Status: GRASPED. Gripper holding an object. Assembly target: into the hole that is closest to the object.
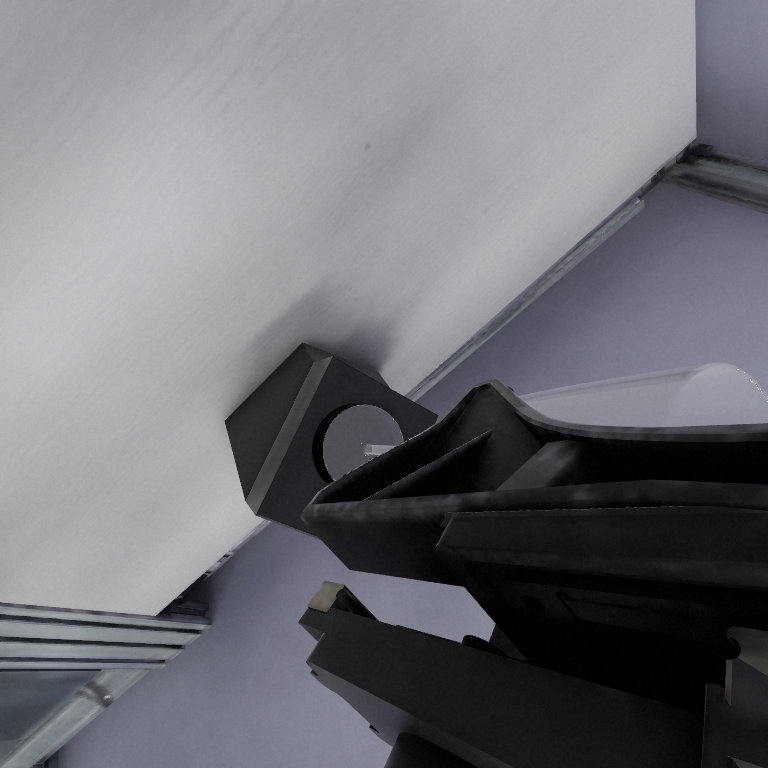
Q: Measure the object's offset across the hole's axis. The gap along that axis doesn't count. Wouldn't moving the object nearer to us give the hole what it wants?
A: Yes
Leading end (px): (364, 448)
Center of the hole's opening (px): (355, 447)
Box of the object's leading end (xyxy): [322, 405, 403, 493]
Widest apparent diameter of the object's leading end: 89 px
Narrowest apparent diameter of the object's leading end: 80 px
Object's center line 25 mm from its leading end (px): (381, 450)
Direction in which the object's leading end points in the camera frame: [-0.43, 0.10, 0.90]
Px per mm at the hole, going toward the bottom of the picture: 1.6
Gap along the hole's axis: 3.8 mm
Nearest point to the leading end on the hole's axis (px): (357, 448)
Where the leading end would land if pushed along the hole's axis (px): (362, 448)
